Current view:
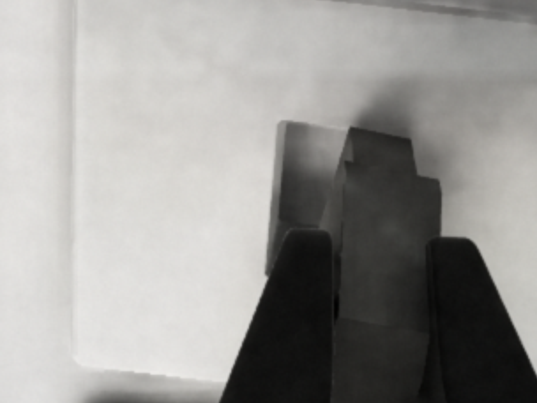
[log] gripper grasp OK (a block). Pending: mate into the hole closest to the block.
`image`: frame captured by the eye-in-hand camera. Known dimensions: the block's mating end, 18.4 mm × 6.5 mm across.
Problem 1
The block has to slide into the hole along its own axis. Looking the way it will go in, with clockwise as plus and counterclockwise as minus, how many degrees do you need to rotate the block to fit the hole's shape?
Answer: -9.6°
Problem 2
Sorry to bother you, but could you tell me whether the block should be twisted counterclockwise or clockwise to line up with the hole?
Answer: Counterclockwise
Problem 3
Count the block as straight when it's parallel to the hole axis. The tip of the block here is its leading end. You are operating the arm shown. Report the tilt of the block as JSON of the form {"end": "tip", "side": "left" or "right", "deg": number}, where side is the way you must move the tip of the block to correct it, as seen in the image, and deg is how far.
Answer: {"end": "tip", "side": "right", "deg": 6.8}
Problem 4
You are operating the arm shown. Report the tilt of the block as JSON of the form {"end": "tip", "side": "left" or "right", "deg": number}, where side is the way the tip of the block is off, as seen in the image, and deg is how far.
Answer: {"end": "tip", "side": "left", "deg": 6.8}
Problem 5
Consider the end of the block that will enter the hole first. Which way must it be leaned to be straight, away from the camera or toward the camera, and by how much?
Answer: Toward the camera, 1.6°
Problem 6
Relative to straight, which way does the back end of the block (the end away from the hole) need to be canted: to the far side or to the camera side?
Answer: Far side
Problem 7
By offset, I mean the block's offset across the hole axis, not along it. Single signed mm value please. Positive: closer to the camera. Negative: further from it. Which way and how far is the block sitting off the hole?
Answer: 1.2
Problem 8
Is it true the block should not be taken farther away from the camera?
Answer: No
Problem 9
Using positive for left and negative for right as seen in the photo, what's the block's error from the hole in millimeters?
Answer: -5.2 mm
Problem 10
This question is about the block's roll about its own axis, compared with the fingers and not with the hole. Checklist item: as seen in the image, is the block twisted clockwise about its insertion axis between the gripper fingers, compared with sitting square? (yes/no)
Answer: Yes
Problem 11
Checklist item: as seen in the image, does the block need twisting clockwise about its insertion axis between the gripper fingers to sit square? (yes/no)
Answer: No
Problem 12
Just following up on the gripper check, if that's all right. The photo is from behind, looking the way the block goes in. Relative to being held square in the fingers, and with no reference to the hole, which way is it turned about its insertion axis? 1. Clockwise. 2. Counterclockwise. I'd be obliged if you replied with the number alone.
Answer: 1
